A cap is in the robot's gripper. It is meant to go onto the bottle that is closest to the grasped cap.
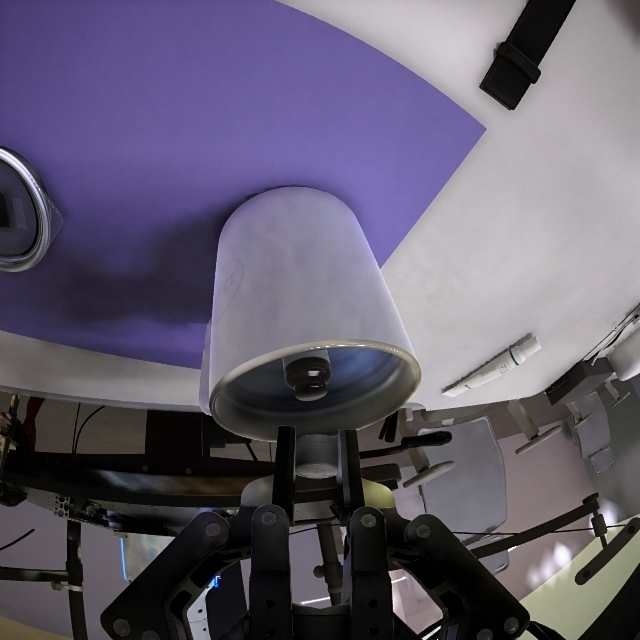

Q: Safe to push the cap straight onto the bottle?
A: No. Tilt the cap's tail end 9.1° right and 8.2° to the far side, pivoting on its leading end. Shift the cap 1.5 mm right. Then push it straight on.
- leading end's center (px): (317, 444)
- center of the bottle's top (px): (311, 393)
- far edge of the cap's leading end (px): (318, 453)
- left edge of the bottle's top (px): (295, 396)
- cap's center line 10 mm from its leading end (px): (316, 464)
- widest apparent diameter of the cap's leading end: 47 px
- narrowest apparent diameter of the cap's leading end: 19 px
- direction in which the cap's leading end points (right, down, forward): [0.00, -0.68, 0.73]
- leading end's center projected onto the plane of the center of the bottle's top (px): (308, 393)
